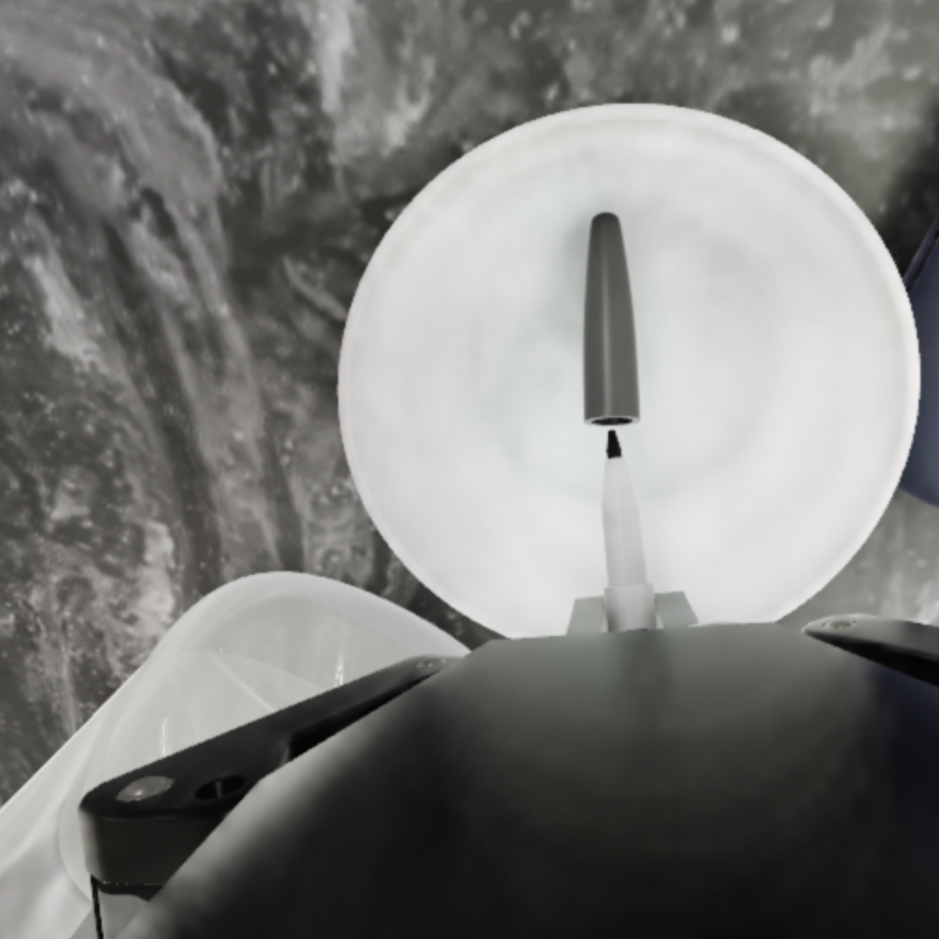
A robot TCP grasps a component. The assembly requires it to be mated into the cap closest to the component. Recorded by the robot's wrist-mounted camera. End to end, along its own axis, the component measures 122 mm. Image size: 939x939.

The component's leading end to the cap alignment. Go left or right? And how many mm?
0 mm

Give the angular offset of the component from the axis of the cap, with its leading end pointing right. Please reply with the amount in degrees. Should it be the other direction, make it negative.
-4
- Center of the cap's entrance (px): [612, 421]
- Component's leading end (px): [611, 428]
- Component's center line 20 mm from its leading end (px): [621, 516]
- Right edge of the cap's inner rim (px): [633, 420]
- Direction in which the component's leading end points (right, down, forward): [-0.09, -0.98, 0.18]
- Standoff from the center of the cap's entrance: 2 mm
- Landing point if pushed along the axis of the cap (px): [611, 421]
